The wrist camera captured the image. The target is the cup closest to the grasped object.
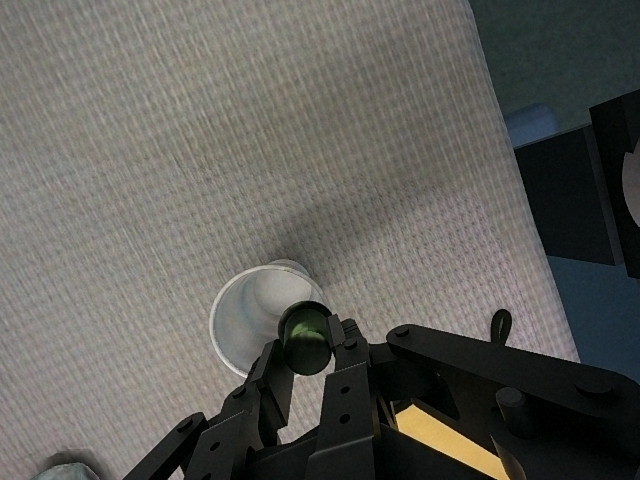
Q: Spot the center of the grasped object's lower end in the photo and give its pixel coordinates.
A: [307, 328]

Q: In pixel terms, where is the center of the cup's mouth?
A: [271, 325]

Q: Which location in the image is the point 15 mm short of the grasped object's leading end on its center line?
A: [307, 340]

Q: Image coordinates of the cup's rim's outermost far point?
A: [263, 379]

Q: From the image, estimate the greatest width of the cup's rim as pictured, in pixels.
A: 115

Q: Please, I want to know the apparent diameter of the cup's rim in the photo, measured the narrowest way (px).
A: 110

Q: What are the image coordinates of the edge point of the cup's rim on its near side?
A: [279, 269]

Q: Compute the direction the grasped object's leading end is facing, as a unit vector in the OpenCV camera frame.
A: [-0.06, -0.09, 0.99]

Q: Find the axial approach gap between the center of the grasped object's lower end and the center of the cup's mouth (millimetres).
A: 3.9

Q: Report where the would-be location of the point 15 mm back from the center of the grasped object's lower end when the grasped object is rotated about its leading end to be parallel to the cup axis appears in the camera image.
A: [307, 340]

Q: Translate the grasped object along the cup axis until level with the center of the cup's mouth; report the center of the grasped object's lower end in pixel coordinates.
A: [307, 325]

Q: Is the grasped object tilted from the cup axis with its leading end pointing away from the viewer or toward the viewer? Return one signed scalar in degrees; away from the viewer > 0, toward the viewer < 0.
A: 0
